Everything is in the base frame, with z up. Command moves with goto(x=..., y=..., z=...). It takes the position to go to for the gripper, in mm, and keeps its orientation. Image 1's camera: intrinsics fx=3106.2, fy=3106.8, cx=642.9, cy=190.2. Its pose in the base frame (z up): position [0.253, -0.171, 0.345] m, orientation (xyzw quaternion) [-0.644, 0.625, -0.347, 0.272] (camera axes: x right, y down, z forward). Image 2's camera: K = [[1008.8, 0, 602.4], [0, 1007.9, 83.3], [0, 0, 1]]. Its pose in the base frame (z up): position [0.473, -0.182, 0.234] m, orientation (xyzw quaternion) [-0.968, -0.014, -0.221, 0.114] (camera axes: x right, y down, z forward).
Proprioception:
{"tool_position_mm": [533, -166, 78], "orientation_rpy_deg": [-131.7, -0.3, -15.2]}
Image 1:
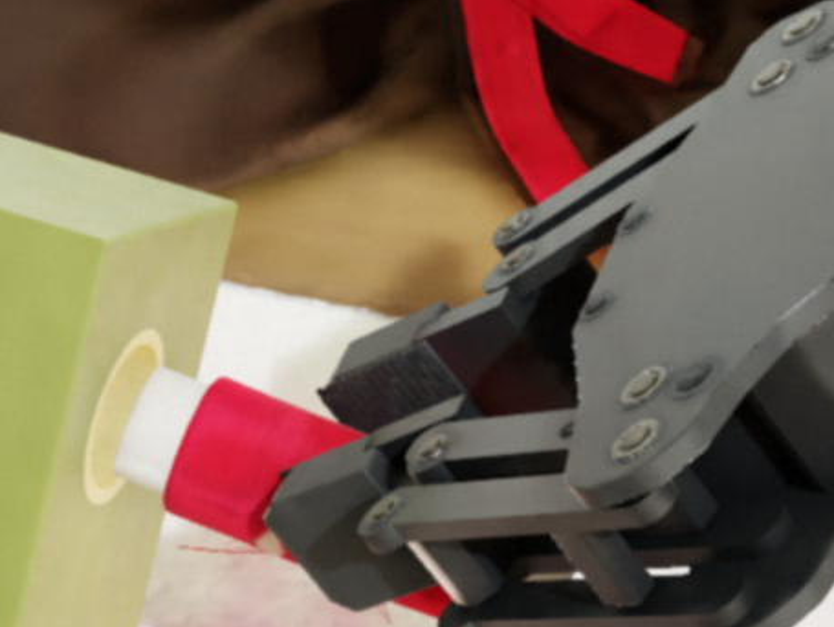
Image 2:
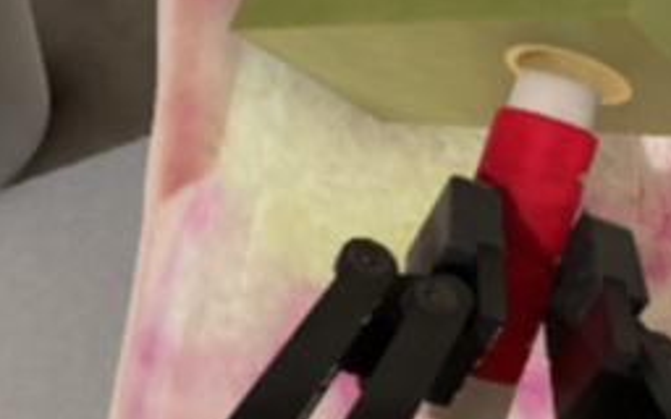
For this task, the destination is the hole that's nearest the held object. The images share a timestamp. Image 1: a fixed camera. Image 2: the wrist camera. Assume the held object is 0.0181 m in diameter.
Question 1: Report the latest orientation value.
[-131.7, -0.3, -15.2]
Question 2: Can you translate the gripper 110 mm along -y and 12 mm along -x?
goto(x=521, y=-276, z=78)
